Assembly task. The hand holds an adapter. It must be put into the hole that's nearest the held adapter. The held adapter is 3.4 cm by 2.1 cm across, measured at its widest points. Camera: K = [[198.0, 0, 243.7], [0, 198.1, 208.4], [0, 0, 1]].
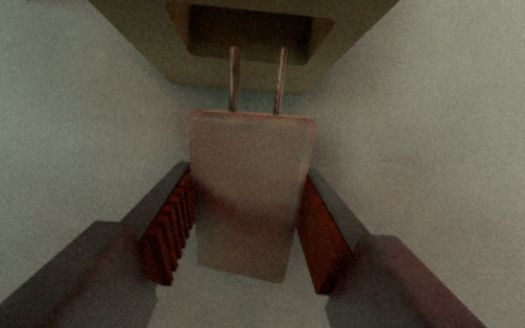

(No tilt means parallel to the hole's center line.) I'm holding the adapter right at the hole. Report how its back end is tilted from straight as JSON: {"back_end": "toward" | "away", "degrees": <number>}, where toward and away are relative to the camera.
{"back_end": "away", "degrees": 12.4}
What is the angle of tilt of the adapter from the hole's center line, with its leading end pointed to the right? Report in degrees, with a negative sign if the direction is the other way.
-1.0
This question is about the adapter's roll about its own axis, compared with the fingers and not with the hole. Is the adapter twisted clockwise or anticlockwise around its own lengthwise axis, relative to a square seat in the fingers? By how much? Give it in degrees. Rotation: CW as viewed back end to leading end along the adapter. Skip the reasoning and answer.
12.3 degrees anticlockwise
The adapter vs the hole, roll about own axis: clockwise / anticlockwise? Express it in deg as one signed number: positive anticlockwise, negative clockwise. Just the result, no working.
13.3
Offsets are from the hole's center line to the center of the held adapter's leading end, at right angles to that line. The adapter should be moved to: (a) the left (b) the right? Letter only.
a
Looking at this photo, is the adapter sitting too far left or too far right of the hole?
It's sitting too far right.
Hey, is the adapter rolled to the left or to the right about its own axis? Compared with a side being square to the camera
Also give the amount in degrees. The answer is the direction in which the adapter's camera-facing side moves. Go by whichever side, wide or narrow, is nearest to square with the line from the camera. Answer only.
10.4 degrees left
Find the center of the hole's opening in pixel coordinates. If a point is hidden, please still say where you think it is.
(249, 41)
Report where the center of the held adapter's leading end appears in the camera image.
(259, 48)
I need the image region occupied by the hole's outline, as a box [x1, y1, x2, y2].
[161, 0, 338, 66]
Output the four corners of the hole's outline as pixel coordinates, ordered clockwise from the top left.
(161, 0), (338, 19), (304, 66), (190, 55)
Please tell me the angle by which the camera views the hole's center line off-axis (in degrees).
65.1
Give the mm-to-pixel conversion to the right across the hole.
4.0
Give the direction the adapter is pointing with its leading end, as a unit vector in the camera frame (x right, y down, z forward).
[0.06, -0.88, -0.47]
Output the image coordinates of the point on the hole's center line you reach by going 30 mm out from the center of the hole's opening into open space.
(240, 162)
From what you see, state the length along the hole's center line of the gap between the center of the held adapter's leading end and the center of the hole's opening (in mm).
1.3
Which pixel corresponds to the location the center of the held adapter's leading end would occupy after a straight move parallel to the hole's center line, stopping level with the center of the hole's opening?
(259, 42)
